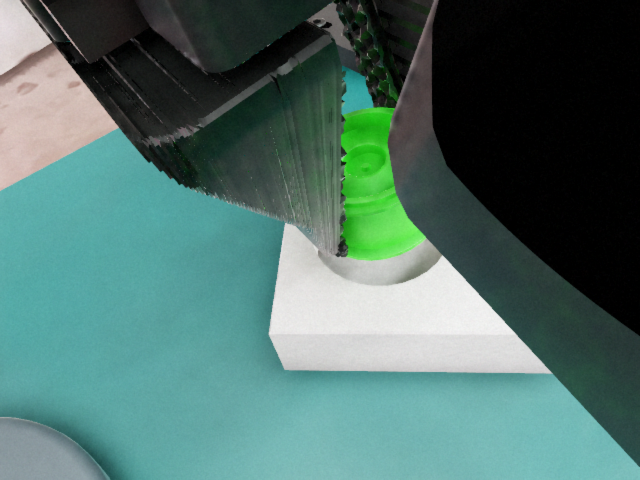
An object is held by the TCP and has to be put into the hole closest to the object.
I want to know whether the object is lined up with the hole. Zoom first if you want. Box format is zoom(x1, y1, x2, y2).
zoom(270, 120, 520, 370)
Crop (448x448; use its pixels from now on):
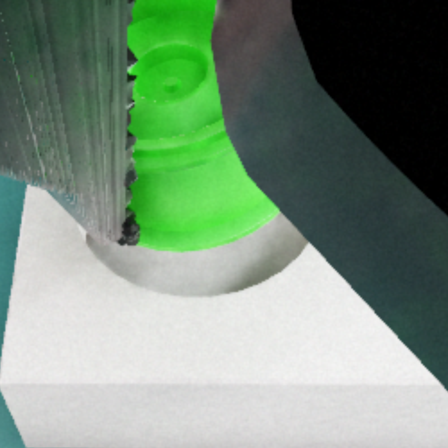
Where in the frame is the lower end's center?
(192, 161)
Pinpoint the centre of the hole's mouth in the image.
(195, 194)
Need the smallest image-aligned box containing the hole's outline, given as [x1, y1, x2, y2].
[76, 109, 321, 297]
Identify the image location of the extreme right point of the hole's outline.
(320, 189)
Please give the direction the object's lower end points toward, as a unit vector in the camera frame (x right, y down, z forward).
[0.27, 0.57, 0.78]
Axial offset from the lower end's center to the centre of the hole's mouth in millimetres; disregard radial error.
7.8 mm
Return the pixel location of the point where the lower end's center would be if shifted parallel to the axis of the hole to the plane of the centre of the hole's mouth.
(194, 194)
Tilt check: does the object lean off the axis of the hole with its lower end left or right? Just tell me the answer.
right
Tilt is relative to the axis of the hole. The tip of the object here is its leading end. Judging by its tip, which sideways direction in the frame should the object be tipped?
Left
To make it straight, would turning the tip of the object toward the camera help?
Yes
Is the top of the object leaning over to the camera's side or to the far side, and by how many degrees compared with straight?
To the camera's side, 3.4 degrees.
